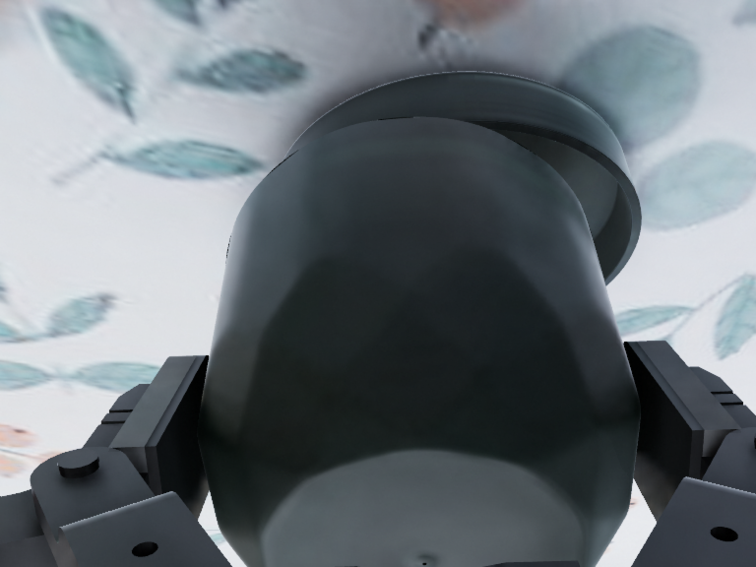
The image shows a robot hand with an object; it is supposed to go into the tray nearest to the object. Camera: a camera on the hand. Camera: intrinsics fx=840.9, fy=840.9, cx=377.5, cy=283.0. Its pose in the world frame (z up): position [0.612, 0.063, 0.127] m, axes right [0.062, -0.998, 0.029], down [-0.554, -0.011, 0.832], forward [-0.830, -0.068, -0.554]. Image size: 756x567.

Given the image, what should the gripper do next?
Swing the object's back end 21.1° to the far side, pivoting on its leading end. Shift the object 10 mm right and 10 mm to the far side. Then push it straight in.
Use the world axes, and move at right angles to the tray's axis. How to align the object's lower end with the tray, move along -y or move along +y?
-y
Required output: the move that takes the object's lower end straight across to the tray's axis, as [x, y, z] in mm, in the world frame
[-8.0, -11.3, 0.0]
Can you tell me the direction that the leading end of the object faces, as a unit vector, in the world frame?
[-0.36, -0.05, -0.93]
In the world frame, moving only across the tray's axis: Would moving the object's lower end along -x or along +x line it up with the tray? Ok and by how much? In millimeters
-x, 8 mm
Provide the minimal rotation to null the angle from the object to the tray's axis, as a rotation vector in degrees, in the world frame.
[3, -21, 0]
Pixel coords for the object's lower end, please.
(410, 287)
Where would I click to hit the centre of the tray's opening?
(452, 252)
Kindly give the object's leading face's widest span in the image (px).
371 px
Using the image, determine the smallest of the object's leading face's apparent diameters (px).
301 px
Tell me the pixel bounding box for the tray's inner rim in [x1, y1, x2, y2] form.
[276, 131, 631, 338]
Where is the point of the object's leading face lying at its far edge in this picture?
(423, 419)
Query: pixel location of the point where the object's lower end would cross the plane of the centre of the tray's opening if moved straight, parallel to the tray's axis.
(406, 230)
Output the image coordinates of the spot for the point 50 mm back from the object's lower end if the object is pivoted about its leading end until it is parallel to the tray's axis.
(424, 524)
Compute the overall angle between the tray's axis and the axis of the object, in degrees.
21.1°
